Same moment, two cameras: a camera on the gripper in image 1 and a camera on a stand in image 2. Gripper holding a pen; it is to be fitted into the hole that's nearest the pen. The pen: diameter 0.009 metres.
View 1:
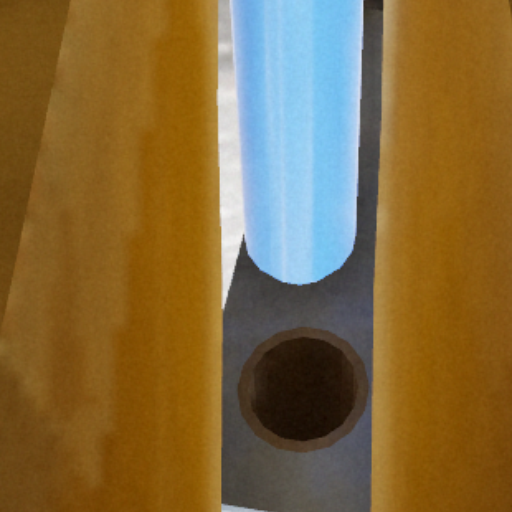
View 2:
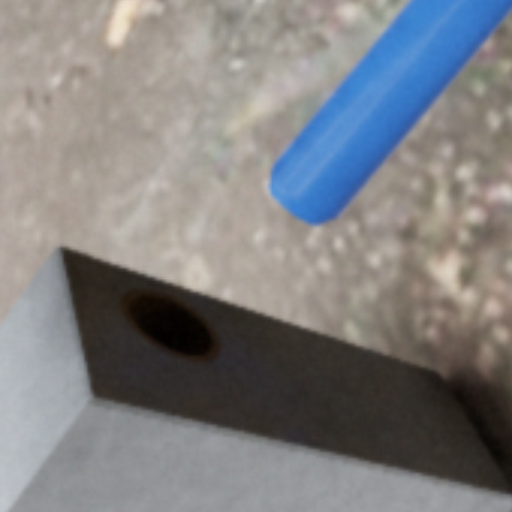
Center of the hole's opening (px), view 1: (303, 387)
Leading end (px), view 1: (300, 248)
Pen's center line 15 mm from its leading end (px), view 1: (298, 135)
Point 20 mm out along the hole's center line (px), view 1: (299, 278)
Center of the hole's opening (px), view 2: (172, 325)
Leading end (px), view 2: (295, 205)
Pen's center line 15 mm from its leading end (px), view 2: (381, 101)
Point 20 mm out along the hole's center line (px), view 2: (278, 180)
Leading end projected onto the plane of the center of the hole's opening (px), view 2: (202, 330)
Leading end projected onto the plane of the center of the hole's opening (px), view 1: (303, 347)
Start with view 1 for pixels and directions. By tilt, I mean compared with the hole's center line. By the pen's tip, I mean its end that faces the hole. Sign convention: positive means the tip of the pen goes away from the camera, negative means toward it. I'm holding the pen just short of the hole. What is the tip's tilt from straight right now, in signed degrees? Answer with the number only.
-4
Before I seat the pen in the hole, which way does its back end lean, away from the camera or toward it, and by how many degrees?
Away from the camera, by 4 degrees.
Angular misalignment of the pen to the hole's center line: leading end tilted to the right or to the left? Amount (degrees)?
1 degree left
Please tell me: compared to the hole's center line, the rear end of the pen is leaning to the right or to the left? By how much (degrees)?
1 degree right
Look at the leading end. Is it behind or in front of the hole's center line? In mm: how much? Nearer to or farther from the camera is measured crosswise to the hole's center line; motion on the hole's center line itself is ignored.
4.0 mm behind
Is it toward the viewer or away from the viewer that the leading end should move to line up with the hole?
Toward
